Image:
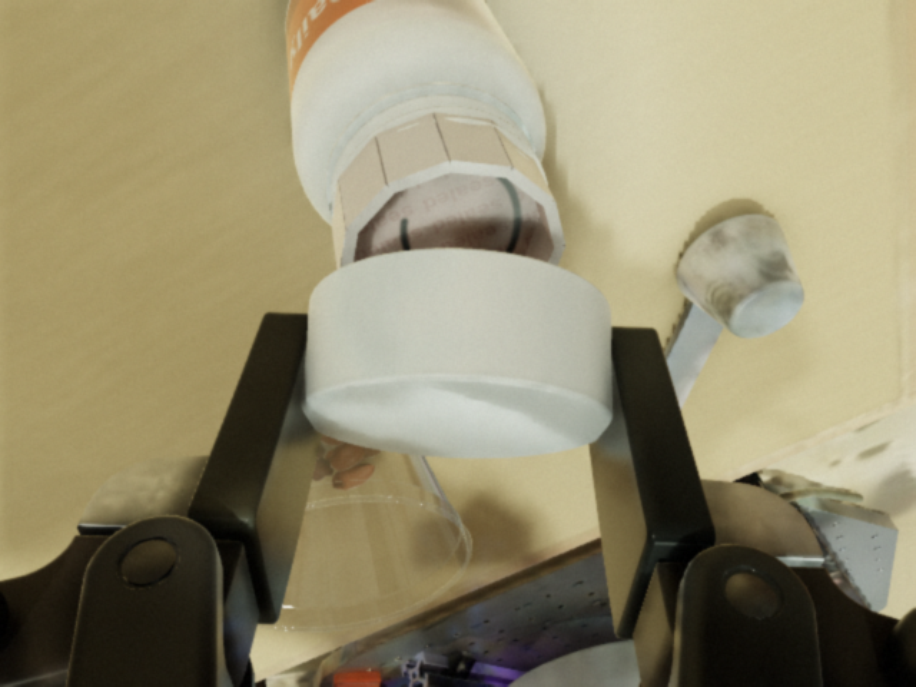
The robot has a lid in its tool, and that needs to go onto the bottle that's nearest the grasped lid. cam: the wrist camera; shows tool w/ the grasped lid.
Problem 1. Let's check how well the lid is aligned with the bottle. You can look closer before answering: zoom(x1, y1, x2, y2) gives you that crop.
zoom(200, 0, 680, 480)
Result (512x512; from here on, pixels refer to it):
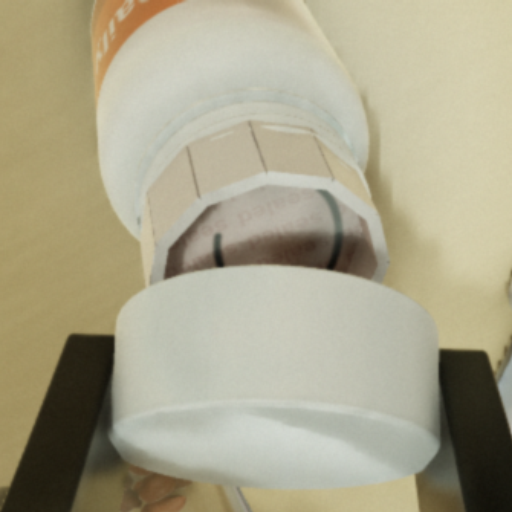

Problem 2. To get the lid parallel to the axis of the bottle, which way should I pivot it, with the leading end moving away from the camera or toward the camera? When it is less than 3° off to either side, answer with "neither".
away

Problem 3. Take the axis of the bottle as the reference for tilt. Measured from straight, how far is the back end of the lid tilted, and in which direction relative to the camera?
21°, away from the camera

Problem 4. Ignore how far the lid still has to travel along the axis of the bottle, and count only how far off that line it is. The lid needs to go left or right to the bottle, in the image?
Right

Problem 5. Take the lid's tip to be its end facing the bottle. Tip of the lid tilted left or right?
Right

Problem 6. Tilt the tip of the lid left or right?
Left

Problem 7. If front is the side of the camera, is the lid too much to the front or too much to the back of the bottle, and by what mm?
Too much to the front, 2.2 mm.

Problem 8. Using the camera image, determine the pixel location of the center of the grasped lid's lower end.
(276, 339)

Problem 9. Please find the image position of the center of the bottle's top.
(270, 280)

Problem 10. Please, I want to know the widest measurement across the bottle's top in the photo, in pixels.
246 px

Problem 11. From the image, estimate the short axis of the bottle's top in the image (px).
188 px

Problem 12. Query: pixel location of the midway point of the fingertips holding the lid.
(274, 387)

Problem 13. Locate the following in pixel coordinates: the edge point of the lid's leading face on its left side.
(124, 341)

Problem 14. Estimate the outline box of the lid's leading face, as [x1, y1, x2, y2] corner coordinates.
[116, 263, 438, 390]

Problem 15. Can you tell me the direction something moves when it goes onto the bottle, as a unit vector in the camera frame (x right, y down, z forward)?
[-0.19, -0.70, 0.69]

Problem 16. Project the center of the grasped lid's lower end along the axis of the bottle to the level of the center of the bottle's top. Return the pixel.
(257, 273)

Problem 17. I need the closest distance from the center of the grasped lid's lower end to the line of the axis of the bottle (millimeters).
2.7 mm
